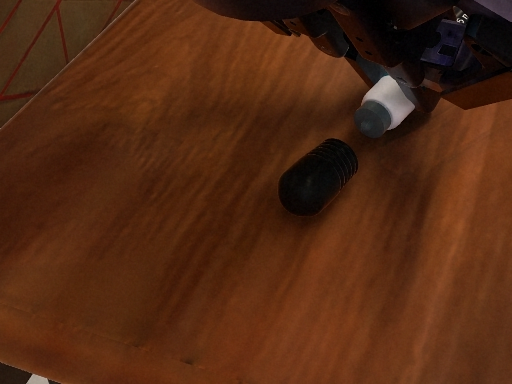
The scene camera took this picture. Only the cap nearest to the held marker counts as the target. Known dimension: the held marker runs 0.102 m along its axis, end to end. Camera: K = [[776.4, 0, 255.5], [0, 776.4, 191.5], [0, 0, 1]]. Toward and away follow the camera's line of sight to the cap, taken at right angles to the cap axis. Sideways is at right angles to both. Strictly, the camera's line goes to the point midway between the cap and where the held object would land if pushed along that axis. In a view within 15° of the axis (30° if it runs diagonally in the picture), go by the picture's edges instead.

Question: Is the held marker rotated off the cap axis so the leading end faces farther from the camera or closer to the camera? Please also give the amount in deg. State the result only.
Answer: 5° farther

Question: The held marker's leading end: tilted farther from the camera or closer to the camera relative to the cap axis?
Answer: Farther

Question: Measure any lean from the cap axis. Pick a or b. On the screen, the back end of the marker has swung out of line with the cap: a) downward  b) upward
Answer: b

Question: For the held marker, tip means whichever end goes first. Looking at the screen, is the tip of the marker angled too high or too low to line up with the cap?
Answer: Too low

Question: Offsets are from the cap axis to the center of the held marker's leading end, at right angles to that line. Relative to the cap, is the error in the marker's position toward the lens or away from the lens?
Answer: Away from the lens

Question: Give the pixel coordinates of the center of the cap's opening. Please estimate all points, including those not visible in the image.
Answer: (338, 158)

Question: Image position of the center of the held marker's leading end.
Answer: (363, 129)

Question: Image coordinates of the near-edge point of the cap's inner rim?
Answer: (349, 148)

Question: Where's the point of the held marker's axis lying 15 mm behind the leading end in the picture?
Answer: (385, 106)

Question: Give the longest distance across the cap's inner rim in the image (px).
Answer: 41

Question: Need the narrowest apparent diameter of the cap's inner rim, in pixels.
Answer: 28

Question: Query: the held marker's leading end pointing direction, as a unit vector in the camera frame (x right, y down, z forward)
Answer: [-0.61, 0.60, -0.53]

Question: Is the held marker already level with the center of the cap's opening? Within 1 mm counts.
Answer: No

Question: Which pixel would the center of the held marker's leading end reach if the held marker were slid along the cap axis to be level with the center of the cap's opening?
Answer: (332, 157)

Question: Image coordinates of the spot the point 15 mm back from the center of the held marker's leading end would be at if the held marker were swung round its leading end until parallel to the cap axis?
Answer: (384, 109)

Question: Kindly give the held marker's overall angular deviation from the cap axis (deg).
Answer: 6
